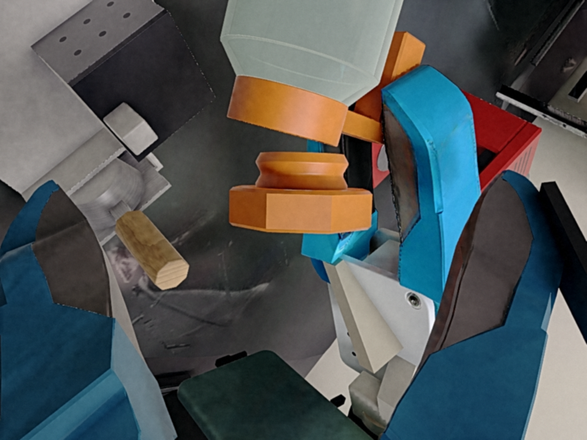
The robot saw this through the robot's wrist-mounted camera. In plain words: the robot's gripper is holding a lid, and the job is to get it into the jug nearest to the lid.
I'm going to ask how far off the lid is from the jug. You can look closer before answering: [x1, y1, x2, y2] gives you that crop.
[160, 30, 420, 290]
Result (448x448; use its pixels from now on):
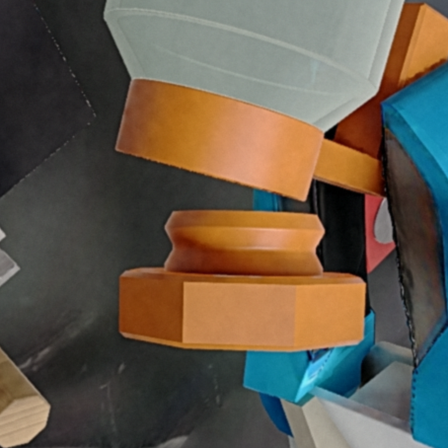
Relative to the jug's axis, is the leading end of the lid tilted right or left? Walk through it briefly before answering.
Leading end at [244, 214]
20 mm back along its center line: [242, 319]
If it were straight, that would be at [218, 315]
The difference has a component of 24.0 px right
At about 5.19 px/mm, that's 24.0 / 5.19 = 4.6 mm
Its tail end leans asin(4.6 / 20) = 13° that way, so its leading end points left
=> Left
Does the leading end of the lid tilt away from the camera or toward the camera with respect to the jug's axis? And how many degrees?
Away, 4 deg
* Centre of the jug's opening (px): [210, 176]
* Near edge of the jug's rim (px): [208, 175]
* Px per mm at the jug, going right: 4.9
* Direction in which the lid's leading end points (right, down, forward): [0.03, -0.99, -0.11]
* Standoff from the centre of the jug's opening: 5.2 mm
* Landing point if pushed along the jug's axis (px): [252, 187]
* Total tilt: 14 deg
